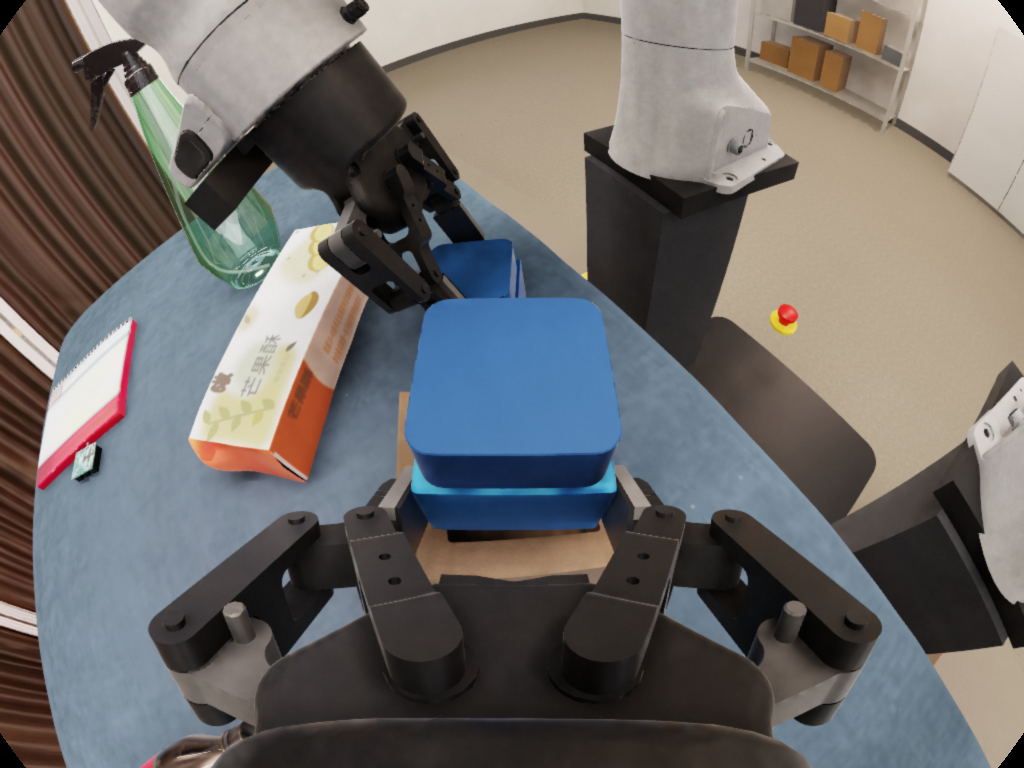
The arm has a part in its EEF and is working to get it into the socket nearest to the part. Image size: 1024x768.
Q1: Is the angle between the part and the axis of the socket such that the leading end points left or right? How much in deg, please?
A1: right, 6.8°
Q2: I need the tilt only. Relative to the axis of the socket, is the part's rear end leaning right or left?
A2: left
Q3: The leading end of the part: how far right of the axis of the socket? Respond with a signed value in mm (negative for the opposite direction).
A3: -2.7
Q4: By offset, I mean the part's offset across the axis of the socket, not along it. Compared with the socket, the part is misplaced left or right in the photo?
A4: Left
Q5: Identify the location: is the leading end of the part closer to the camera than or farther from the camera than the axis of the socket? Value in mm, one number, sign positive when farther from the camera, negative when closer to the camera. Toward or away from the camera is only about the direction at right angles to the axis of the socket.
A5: -6.2
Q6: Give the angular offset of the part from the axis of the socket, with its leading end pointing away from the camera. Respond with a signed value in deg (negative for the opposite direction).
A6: 11.0
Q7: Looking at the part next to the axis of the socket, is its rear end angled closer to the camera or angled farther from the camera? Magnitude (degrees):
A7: closer, 11.0°
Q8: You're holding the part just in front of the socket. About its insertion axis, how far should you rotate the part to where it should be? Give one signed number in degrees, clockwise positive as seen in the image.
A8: -7.6°
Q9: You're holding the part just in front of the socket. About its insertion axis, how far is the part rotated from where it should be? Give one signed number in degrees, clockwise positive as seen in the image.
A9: +7.6°
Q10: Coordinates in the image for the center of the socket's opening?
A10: [516, 472]
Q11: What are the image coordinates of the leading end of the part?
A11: [514, 456]
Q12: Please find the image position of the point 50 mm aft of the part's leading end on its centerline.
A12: [512, 383]
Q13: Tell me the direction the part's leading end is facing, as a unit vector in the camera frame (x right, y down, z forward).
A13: [0.01, 0.59, 0.81]
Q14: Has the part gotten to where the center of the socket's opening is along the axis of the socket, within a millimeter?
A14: no
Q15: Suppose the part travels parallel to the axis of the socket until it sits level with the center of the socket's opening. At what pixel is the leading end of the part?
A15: [507, 482]
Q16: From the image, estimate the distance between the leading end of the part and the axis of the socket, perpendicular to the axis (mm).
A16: 6.8 mm
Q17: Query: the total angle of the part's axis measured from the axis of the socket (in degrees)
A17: 12.9°
